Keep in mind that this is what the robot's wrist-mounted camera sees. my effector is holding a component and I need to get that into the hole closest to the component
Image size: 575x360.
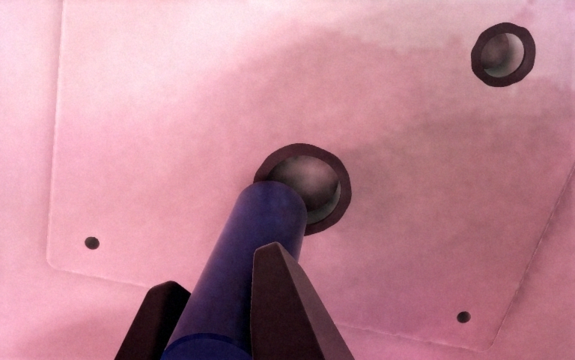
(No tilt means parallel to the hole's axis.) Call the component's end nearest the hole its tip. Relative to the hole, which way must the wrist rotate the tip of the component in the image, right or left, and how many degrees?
Left, 7 degrees
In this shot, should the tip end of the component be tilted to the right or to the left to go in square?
It should be tilted to the left.
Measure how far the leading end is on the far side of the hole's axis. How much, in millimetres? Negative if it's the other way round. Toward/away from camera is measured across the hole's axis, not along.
+3.8
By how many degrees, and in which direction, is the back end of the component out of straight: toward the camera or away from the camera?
2°, away from the camera
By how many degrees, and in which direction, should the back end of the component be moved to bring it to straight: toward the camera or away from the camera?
2°, toward the camera
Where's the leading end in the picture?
(271, 213)
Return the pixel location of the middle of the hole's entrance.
(302, 192)
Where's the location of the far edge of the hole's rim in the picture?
(301, 226)
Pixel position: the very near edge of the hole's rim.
(303, 155)
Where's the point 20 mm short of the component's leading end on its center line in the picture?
(253, 263)
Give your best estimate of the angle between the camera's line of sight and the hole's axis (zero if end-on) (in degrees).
24
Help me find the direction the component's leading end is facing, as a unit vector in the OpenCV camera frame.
[0.14, -0.41, 0.90]
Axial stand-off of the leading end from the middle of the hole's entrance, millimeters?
3.1 mm
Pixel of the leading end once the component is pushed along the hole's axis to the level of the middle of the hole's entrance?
(271, 207)
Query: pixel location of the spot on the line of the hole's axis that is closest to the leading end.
(302, 197)
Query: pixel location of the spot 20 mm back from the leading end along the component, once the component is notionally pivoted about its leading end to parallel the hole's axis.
(267, 260)
